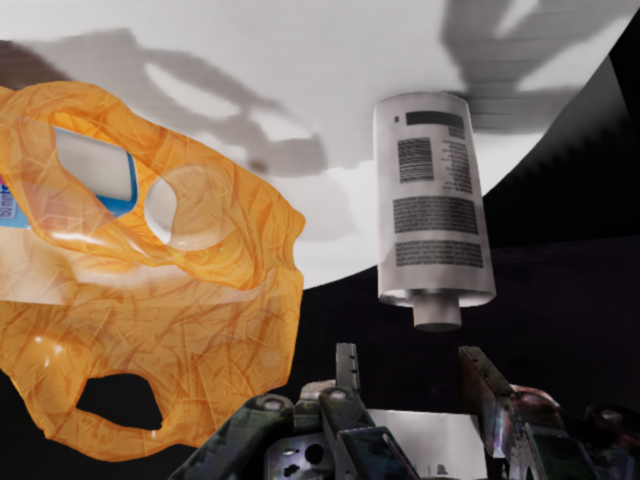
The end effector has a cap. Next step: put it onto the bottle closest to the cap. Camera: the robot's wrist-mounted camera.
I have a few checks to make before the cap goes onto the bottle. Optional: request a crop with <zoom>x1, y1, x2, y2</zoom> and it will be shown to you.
<zoom>270, 250, 500, 480</zoom>
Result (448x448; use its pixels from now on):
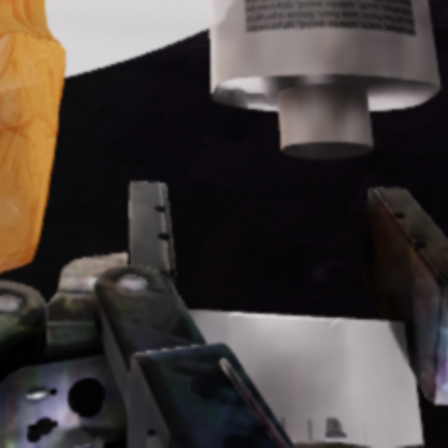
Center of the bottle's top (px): (327, 150)
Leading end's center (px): (276, 316)
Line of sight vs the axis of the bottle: 79°
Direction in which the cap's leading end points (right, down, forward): [0.05, -0.91, 0.42]
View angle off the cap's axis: 88°
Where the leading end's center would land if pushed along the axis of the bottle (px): (266, 147)
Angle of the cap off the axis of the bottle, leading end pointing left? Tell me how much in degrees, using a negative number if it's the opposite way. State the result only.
-1
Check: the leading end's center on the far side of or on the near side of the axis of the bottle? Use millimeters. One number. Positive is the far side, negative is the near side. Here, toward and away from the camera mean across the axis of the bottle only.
-4.2
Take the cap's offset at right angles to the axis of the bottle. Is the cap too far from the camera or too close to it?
Too close to the camera, by 4.2 mm.
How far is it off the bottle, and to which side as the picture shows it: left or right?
11.8 mm to the left
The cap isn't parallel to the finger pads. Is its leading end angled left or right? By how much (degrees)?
Right, 1°
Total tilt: 2°
